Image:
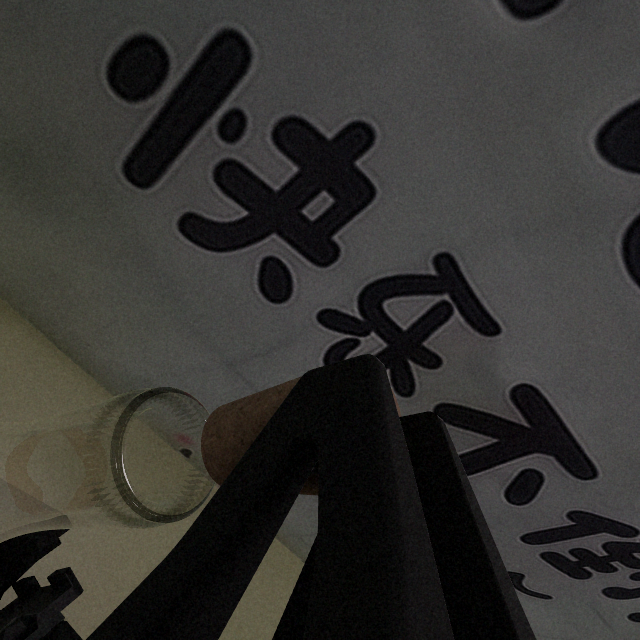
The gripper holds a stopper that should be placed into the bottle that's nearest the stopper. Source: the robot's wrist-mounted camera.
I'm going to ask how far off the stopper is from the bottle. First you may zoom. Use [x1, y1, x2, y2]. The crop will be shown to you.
[80, 360, 270, 550]
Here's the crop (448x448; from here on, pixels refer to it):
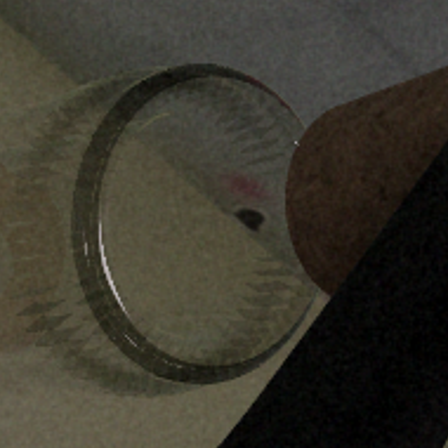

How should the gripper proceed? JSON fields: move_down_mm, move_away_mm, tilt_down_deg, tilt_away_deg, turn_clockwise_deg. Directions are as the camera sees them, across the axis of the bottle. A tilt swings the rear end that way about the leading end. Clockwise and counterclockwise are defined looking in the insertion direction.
{"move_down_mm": -0.7, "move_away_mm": -3.7, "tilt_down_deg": 0, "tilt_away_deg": 0, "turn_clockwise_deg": 0}
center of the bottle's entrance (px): (222, 216)
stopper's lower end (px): (356, 203)
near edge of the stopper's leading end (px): (277, 216)
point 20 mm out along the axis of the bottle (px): (380, 190)
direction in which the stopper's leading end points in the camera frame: [-0.78, 0.24, 0.58]
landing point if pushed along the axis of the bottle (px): (256, 219)
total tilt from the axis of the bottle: 1°
